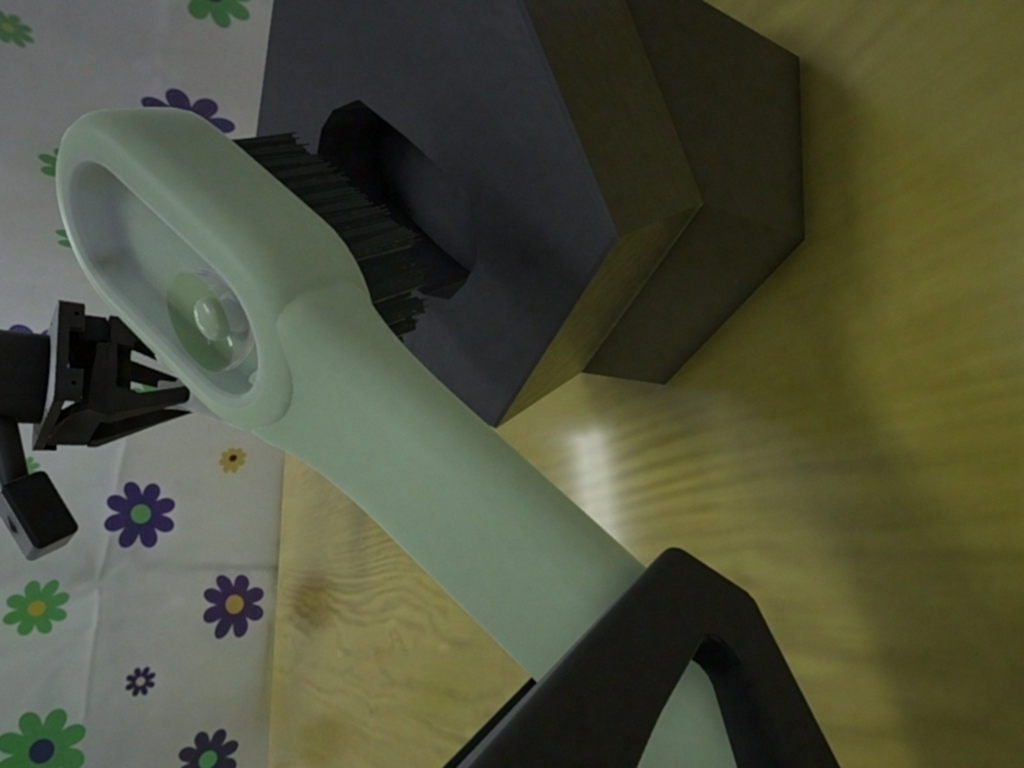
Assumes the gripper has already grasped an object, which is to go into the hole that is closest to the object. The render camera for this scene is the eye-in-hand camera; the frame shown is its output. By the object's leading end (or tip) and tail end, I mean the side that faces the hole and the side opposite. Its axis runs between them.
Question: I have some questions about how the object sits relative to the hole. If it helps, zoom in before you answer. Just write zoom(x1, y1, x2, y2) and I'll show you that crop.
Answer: zoom(80, 10, 690, 620)
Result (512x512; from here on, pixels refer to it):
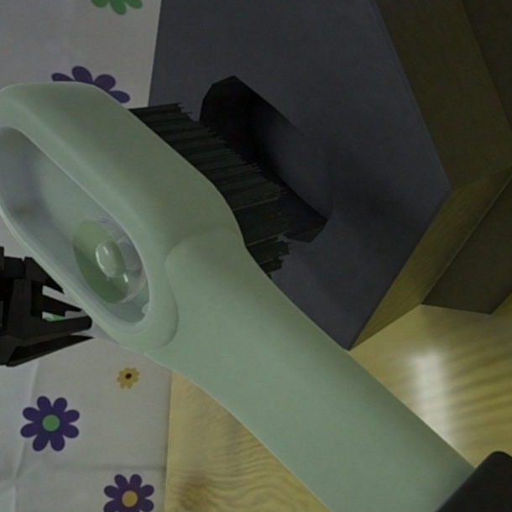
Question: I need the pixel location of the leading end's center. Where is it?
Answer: [217, 191]
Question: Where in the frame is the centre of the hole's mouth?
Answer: [261, 160]
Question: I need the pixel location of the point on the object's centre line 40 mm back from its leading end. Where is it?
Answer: [69, 227]
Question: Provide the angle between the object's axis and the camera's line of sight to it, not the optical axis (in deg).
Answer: 49°
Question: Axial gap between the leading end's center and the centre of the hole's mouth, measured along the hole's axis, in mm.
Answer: 23.0 mm
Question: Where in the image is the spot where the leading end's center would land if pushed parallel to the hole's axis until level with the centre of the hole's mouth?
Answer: [280, 176]
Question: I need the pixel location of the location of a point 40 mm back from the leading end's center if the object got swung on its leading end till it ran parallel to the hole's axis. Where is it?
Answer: [61, 230]
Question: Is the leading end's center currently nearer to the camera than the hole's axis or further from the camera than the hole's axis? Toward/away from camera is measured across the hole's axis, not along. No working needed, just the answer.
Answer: nearer
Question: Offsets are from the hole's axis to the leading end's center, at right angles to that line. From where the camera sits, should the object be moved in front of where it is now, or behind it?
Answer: behind
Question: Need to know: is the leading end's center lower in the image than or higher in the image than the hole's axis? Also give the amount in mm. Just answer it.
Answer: lower, 5.6 mm
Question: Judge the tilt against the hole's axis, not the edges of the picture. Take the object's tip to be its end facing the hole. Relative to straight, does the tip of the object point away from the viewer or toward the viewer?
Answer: away
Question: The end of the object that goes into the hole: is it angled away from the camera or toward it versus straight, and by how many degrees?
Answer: Away from the camera, 5°
